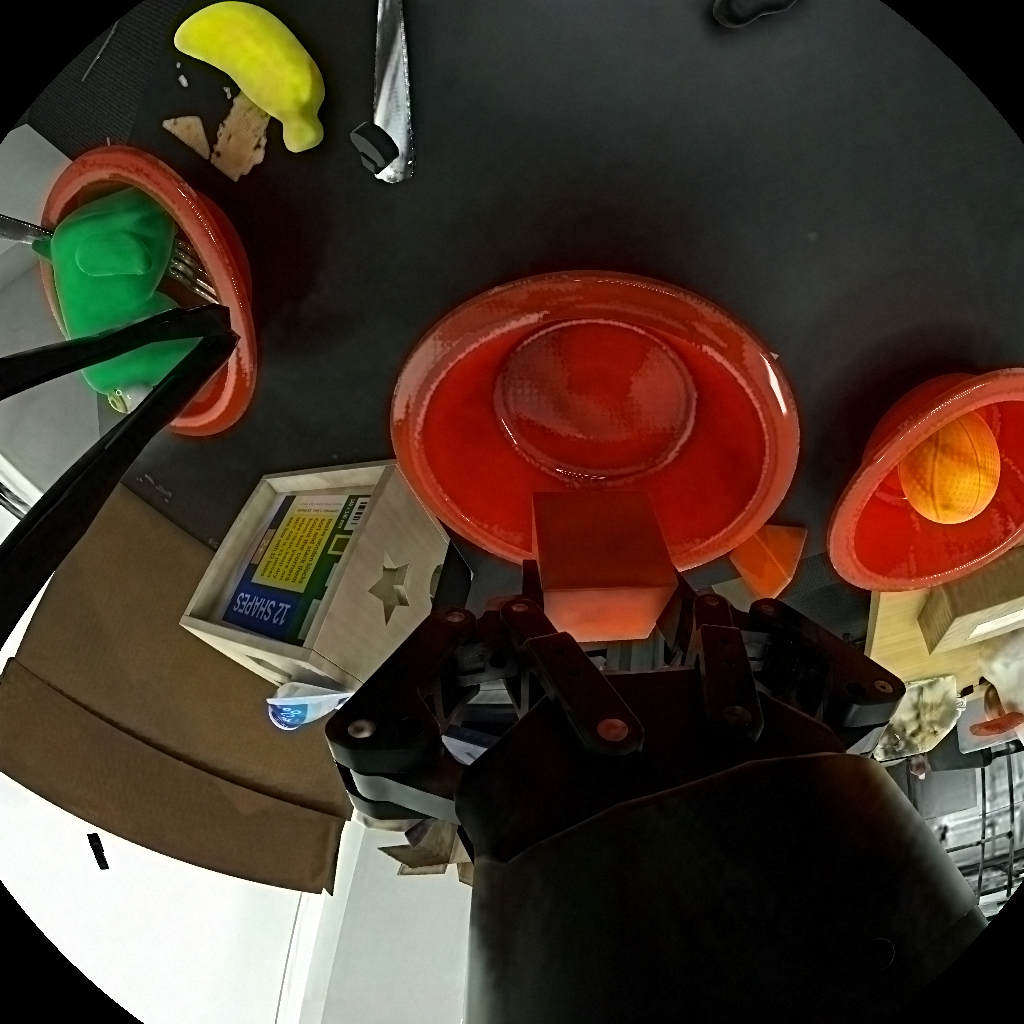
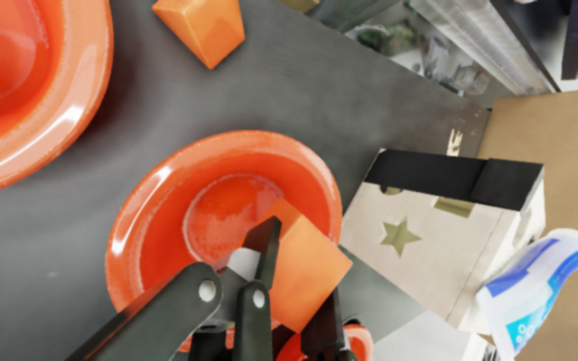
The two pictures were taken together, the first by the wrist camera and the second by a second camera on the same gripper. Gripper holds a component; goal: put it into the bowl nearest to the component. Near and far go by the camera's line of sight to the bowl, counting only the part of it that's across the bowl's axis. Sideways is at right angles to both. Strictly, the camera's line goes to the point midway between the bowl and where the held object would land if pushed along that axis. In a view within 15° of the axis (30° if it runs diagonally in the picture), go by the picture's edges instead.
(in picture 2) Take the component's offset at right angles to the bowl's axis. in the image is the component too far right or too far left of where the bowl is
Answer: too far right
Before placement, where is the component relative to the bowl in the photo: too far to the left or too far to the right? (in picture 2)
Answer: It's too far to the right.
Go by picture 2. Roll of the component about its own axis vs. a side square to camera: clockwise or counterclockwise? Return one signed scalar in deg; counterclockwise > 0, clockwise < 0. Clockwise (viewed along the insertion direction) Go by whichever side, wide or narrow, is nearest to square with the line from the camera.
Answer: 10
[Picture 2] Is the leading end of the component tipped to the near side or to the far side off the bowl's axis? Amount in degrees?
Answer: 10 degrees to the far side
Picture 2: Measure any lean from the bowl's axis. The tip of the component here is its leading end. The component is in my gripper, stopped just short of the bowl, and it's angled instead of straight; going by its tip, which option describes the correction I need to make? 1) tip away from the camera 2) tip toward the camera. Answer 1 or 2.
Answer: 2
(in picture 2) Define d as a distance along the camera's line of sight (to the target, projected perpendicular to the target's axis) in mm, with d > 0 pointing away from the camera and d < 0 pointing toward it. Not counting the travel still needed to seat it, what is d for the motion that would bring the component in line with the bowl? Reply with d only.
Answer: 4.3
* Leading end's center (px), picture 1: (585, 525)
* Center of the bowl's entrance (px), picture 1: (588, 478)
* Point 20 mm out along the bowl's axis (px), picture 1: (584, 516)
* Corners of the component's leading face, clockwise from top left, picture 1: (532, 489), (648, 488), (627, 554), (531, 556)
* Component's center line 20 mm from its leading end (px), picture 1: (590, 565)
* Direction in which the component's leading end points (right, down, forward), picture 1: [0.01, -0.78, 0.63]
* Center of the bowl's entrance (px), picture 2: (259, 248)
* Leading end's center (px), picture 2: (279, 239)
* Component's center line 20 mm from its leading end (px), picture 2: (289, 252)
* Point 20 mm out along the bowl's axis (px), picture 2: (269, 263)
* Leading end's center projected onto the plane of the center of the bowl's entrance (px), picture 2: (272, 231)
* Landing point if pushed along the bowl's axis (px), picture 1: (587, 502)
